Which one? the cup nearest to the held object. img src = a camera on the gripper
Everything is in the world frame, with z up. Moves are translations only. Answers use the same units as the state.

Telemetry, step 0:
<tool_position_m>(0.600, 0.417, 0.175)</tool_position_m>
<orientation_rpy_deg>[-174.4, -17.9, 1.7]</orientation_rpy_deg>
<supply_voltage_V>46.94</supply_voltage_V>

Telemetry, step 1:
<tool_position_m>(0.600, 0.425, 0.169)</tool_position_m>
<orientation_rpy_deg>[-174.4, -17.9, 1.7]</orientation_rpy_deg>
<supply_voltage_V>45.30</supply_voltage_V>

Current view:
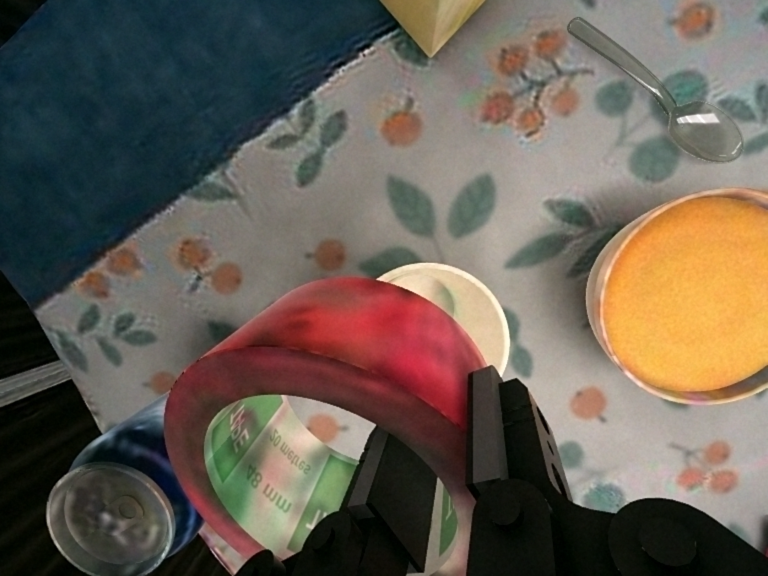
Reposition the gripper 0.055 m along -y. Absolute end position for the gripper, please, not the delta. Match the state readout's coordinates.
(0.600, 0.370, 0.169)
